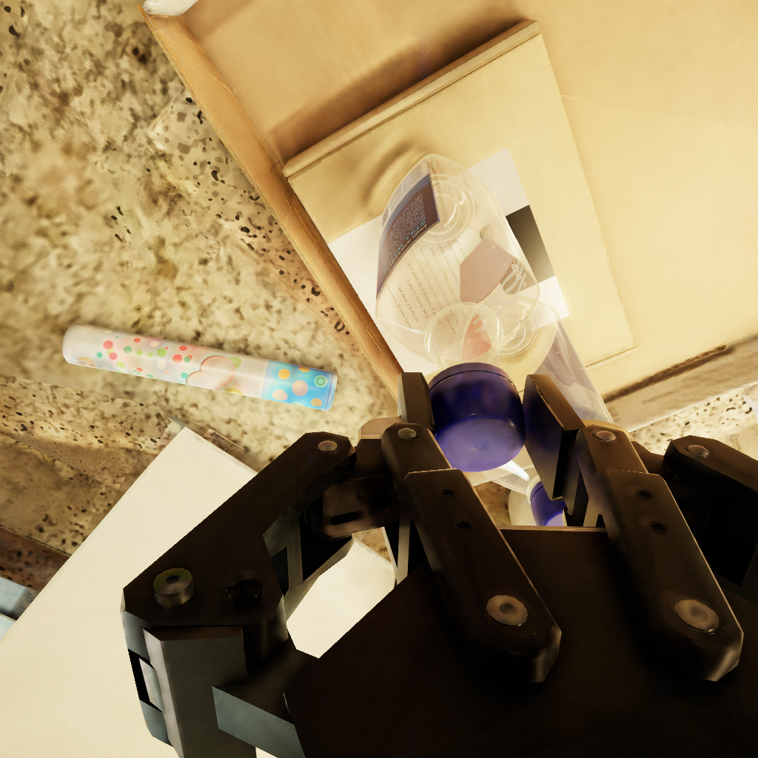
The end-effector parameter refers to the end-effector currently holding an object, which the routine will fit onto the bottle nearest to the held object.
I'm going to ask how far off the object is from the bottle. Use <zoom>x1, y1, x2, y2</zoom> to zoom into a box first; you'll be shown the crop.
<zoom>360, 280, 570, 490</zoom>
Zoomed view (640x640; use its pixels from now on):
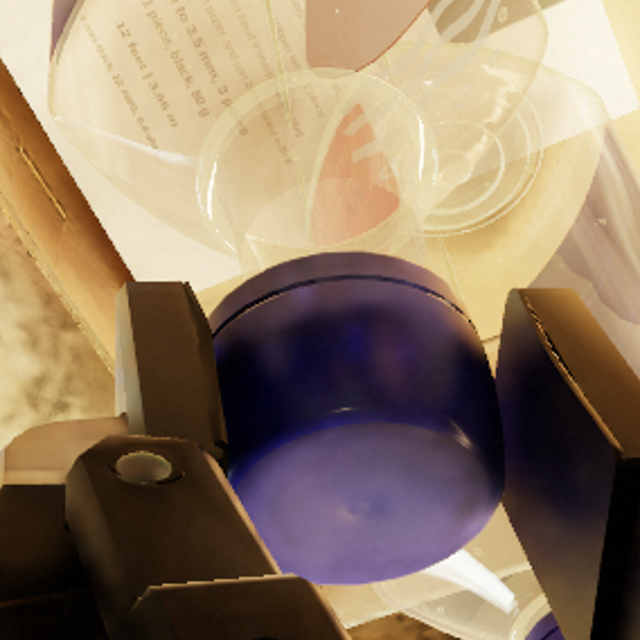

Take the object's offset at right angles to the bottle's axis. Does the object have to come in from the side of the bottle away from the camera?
No

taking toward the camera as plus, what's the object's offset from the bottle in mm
+7.3 mm
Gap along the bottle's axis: 27.1 mm

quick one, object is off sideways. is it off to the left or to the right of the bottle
to the left

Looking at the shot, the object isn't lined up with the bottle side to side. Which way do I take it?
Right
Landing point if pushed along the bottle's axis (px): (306, 212)
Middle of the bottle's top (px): (332, 258)
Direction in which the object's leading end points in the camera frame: [0.00, -0.70, 0.71]

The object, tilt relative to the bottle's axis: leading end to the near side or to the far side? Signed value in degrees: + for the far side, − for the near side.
-9

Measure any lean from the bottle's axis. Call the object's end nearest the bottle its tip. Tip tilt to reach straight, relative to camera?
9° away from the camera.
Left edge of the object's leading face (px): (195, 371)
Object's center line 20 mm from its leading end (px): (356, 494)
